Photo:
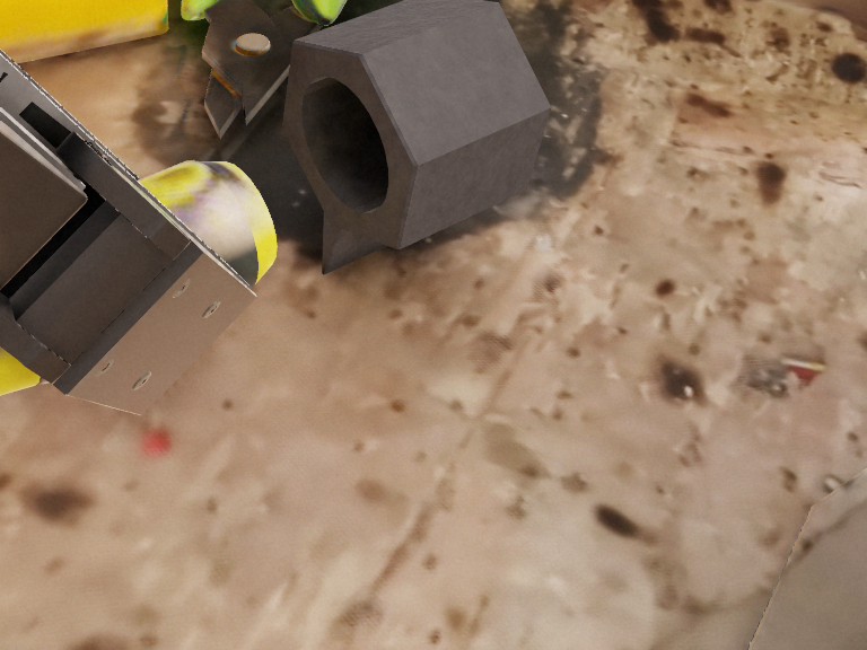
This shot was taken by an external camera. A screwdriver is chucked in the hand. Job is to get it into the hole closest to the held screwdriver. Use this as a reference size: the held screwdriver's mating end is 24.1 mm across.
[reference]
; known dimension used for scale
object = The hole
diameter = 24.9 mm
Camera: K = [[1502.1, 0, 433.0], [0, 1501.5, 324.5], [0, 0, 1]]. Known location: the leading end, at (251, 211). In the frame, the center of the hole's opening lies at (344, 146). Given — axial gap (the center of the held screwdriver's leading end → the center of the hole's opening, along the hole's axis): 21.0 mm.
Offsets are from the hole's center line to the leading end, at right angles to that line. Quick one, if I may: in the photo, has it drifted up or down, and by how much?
Down, 4.2 mm

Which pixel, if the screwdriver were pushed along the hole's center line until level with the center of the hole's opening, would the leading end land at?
(351, 169)

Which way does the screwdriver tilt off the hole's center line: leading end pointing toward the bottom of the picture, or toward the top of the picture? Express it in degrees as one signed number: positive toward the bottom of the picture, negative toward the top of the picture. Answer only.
-1.2

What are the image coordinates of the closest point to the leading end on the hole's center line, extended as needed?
(243, 187)

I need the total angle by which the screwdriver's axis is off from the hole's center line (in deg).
1.5°
